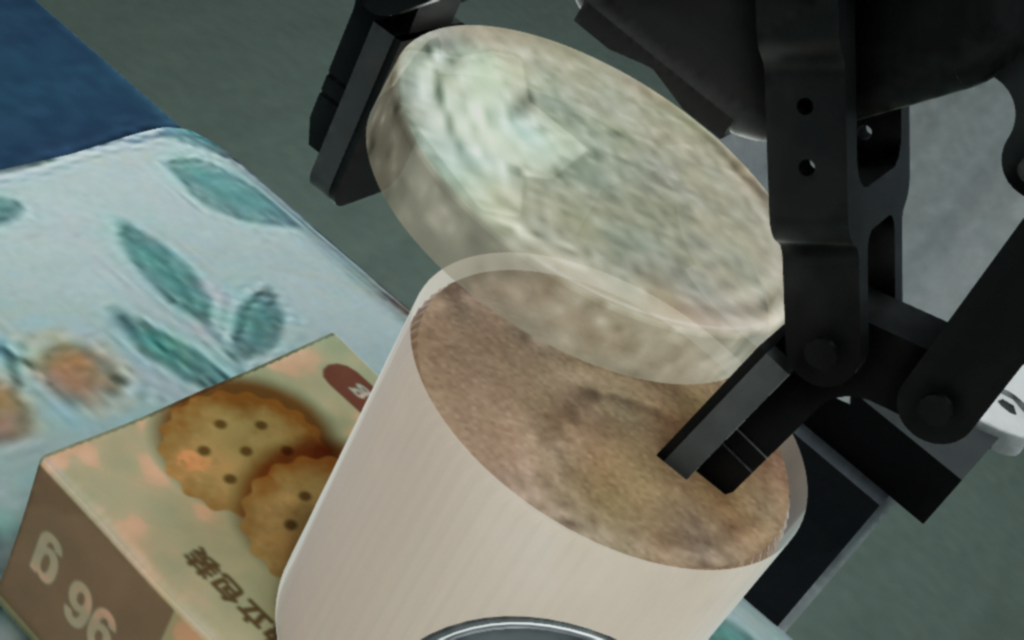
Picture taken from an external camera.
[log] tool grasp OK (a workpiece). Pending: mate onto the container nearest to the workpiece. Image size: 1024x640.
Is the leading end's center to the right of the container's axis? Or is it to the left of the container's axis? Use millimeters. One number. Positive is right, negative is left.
-22.3
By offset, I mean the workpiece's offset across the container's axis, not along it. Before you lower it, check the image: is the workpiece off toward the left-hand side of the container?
Yes
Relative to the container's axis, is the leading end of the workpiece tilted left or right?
Left
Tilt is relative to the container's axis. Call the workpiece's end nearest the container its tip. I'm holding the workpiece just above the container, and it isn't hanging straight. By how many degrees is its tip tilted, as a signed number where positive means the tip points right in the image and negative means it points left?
-3°
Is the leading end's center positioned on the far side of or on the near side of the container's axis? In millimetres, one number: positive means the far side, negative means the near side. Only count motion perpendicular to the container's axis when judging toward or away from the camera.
14.5
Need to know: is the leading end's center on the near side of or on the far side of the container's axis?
Far side
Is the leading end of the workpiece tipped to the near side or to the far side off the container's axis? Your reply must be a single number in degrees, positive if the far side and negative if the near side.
1
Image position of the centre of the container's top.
(608, 404)
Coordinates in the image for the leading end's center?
(575, 216)
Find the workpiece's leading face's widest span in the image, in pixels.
459
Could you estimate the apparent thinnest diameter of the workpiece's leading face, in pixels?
218
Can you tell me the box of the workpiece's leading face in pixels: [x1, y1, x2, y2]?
[365, 74, 768, 383]
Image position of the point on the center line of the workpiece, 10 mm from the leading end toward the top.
(603, 173)
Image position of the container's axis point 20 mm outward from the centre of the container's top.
(662, 321)
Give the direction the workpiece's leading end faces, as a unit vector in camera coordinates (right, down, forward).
[-0.46, 0.70, 0.55]
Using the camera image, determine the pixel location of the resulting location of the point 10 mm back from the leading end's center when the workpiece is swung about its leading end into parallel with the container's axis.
(601, 171)
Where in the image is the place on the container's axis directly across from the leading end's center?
(666, 315)
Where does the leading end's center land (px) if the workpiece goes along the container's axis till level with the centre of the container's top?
(525, 305)
